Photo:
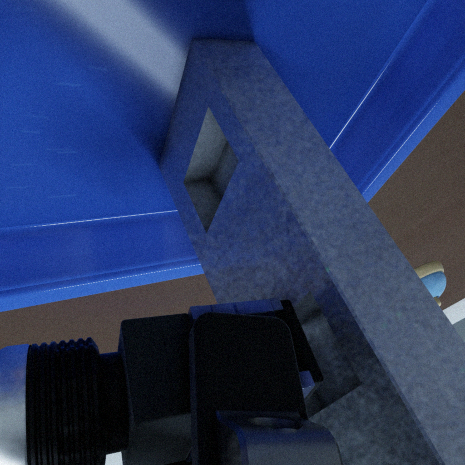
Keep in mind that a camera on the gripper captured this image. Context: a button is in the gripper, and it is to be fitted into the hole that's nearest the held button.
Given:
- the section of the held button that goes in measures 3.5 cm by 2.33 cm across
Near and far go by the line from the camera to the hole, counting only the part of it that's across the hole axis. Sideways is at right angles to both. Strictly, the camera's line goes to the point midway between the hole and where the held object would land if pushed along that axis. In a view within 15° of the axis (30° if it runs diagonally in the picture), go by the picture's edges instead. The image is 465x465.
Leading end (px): (283, 371)
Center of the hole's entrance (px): (301, 363)
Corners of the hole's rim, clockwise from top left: (310, 290), (361, 384), (294, 427), (258, 348)
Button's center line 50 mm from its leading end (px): (81, 405)
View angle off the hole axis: 58°
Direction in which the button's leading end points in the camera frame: [0.93, -0.04, 0.36]
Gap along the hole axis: 4.6 mm
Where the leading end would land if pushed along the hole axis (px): (297, 366)
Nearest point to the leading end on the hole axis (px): (287, 368)

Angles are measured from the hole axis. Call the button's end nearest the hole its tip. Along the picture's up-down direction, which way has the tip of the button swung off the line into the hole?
Downward

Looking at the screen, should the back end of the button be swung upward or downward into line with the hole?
downward

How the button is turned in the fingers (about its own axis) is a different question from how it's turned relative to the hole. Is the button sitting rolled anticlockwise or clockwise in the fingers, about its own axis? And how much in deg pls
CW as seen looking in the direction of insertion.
Anticlockwise, 1°

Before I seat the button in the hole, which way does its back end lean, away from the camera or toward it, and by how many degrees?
Away from the camera, by 4 degrees.

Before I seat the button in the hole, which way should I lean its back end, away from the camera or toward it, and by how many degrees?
Toward the camera, by 4 degrees.

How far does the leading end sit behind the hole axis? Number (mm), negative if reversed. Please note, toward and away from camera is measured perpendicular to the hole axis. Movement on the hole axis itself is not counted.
+2.4

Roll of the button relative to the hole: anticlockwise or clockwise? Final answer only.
Anticlockwise

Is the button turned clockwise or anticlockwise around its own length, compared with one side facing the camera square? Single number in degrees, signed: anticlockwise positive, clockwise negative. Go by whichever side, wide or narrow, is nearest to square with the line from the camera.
+23
